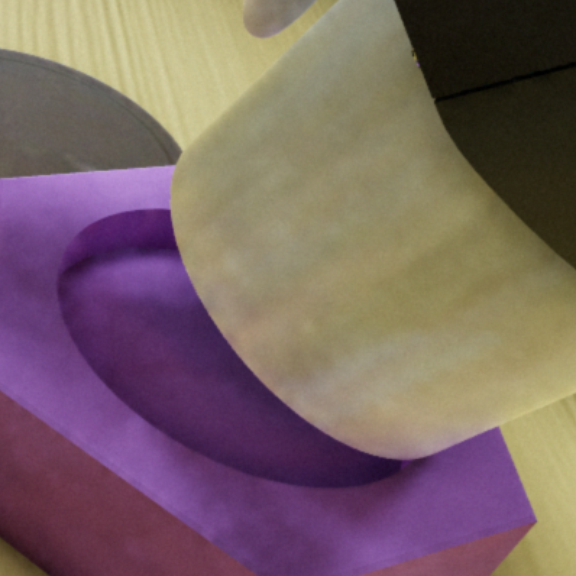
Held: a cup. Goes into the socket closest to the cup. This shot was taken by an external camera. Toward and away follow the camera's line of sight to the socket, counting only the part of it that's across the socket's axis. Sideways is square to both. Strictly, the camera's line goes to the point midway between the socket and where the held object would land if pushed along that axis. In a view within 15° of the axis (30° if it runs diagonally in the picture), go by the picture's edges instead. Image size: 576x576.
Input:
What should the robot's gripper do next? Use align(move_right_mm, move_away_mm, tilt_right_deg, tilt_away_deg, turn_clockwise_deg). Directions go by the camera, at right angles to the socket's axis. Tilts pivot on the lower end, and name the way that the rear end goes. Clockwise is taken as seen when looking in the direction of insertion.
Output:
align(-8.1, -8.2, -20, 0, 0)
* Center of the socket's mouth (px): [242, 331]
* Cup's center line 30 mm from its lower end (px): [430, 207]
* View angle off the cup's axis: 60°
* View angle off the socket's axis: 54°
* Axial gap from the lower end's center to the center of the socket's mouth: 13.3 mm
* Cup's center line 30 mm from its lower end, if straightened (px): [382, 173]
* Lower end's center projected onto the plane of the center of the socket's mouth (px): [288, 331]
